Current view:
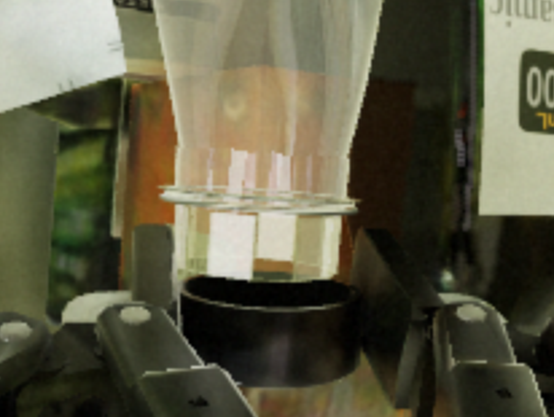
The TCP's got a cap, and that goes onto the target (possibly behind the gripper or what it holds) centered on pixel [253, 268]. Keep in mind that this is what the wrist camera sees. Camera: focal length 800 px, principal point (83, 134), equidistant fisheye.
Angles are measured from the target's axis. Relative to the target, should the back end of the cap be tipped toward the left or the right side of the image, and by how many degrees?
Toward the left side, 3 degrees

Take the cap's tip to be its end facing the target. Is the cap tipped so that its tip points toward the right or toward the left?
Its tip points toward the left.

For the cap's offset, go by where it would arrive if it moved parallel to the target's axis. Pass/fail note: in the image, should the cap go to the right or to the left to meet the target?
To the left

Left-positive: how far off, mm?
-3.4 mm

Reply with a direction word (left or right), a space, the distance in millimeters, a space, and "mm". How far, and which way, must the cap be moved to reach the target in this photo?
left 3.4 mm

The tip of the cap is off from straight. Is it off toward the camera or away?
toward
